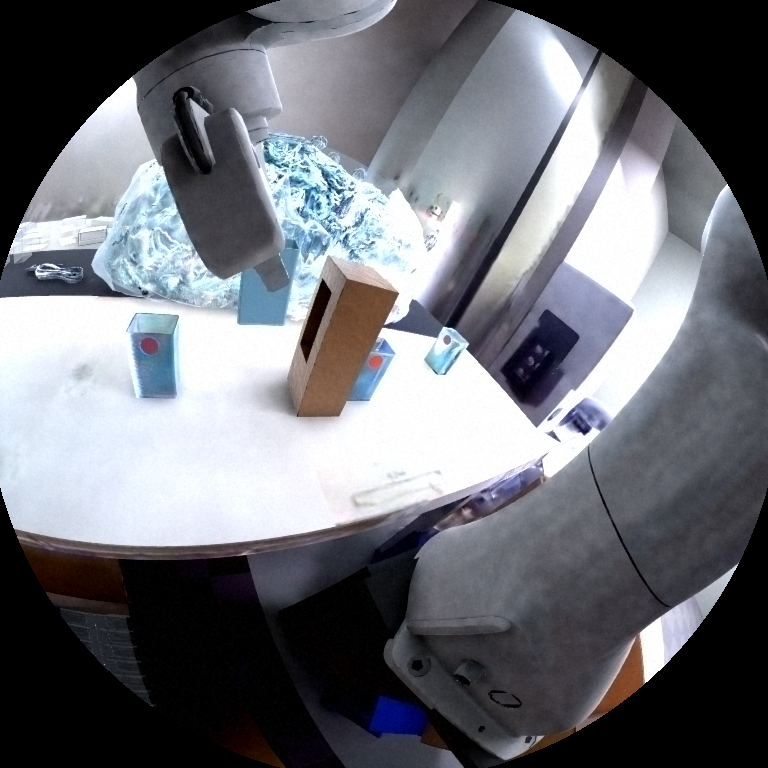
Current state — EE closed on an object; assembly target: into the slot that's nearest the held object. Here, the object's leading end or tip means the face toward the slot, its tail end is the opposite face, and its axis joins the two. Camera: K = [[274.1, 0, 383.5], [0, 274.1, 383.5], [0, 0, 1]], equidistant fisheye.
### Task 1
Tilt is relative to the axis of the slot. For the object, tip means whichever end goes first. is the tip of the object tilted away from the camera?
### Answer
no
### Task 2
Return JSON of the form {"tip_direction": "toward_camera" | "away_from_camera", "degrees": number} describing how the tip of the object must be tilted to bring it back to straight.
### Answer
{"tip_direction": "away_from_camera", "degrees": 3.1}
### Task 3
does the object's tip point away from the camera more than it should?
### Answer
no
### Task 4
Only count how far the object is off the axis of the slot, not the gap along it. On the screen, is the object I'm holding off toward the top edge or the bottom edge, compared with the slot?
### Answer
top
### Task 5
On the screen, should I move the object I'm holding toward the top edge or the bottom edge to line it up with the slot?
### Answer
bottom
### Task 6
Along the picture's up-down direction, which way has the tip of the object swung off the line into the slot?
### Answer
Upward
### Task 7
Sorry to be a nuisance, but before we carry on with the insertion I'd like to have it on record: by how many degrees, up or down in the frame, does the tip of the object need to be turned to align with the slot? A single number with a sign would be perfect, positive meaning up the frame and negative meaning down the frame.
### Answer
-4.8°
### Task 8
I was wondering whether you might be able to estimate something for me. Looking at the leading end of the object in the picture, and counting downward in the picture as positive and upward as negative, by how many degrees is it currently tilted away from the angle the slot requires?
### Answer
-4.8°
